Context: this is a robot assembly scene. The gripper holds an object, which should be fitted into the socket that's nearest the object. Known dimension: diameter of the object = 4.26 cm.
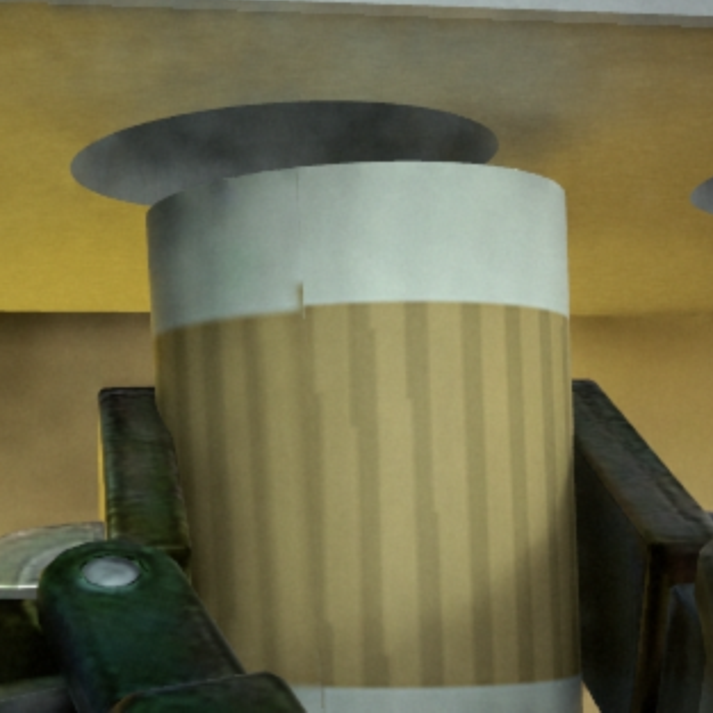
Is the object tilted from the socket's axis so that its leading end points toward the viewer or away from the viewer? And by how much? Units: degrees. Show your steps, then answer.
If it were straight, the object would be seen about 77° from end-on
It's seen about 78° from end-on
Its tail end leans 78 - 77 = 1° away from the viewer, so its leading end points toward the viewer
So: Toward, 1 degree
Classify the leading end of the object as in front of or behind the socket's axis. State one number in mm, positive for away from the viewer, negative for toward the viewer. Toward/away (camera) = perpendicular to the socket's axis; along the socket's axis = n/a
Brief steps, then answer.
Leading end at x=350, y=210, socket at x=279, y=163
Gap along the axis ≈ 5.0 mm
Pushed straight in, it lands at x=347, y=163
Its miss has a component of 4.0 px away from the viewer
Scale that way ≈ 2.41 px/mm
Offset = 4.0 / 2.41 = 1.7 mm
So: 1.7
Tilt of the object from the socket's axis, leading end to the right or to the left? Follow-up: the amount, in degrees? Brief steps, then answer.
Leading end at x=350, y=210
30 mm back along its center line: x=362, y=499
If it were straight, that would be at x=365, y=499
The difference has a component of 2.3 px to the left
At about 10.07 px/mm, that's 2.3 / 10.07 = 0.2 mm
Its tail end leans asin(0.2 / 30) = 0° that way
So: 0 degrees
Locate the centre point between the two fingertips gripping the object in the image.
x=342, y=462
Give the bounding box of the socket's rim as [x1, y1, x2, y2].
[70, 101, 498, 211]
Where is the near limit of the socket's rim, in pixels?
x=271, y=102
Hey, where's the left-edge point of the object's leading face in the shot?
x=146, y=220
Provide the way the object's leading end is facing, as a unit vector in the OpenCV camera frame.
[-0.01, -0.99, 0.15]
